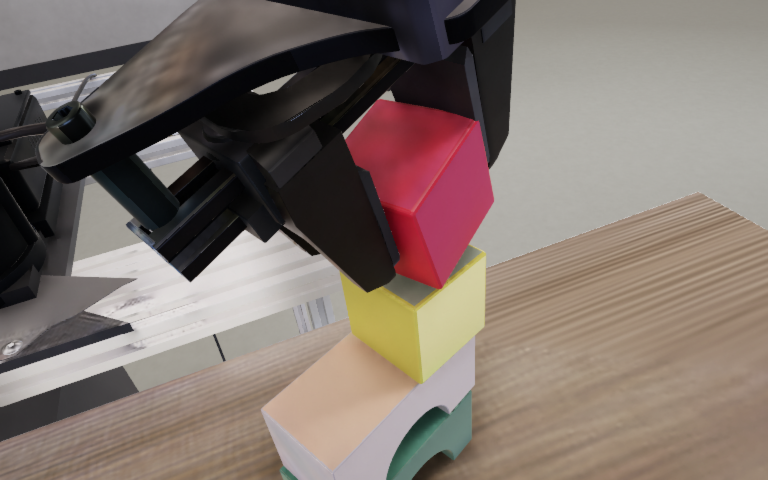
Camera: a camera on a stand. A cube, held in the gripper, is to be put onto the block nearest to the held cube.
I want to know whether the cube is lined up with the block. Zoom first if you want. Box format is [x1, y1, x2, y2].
[290, 60, 600, 370]
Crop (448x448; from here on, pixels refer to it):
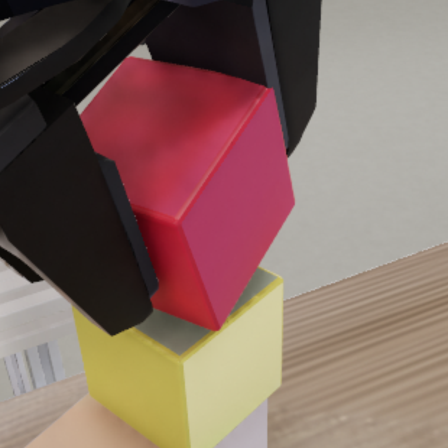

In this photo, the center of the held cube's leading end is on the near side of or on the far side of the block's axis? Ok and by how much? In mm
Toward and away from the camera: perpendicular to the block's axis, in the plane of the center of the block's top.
far side, 2.6 mm

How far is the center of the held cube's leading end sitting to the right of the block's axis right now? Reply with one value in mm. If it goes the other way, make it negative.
+3.8

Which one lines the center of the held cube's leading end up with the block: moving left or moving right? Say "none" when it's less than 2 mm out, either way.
left

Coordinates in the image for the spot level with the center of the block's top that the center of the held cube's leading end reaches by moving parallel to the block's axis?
(194, 273)

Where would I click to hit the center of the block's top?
(174, 283)

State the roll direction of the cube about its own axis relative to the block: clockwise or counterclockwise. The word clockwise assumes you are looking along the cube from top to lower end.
counterclockwise

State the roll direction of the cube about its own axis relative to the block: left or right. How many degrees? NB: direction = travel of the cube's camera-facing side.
right, 10°

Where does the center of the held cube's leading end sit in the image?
(192, 244)

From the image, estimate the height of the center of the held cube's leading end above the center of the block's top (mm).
6.8 mm

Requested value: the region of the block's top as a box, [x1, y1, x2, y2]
[65, 220, 286, 363]

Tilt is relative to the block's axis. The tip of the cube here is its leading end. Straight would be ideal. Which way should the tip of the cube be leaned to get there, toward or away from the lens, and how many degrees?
Toward the lens, 14°

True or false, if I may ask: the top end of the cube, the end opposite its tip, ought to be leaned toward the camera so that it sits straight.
False

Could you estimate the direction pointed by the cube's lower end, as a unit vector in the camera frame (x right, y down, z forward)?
[0.28, 0.59, 0.76]

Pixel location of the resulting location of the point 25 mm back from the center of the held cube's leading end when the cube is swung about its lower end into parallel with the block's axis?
(183, 124)

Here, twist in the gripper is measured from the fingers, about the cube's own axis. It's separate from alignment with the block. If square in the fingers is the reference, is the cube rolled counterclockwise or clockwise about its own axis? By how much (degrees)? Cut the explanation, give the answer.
counterclockwise, 9°

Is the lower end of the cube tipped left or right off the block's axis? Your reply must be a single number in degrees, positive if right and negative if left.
+11

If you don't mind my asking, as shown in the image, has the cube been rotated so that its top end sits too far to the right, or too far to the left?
Its top end sits 11° too far to the left.

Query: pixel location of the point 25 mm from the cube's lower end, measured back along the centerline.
(157, 151)
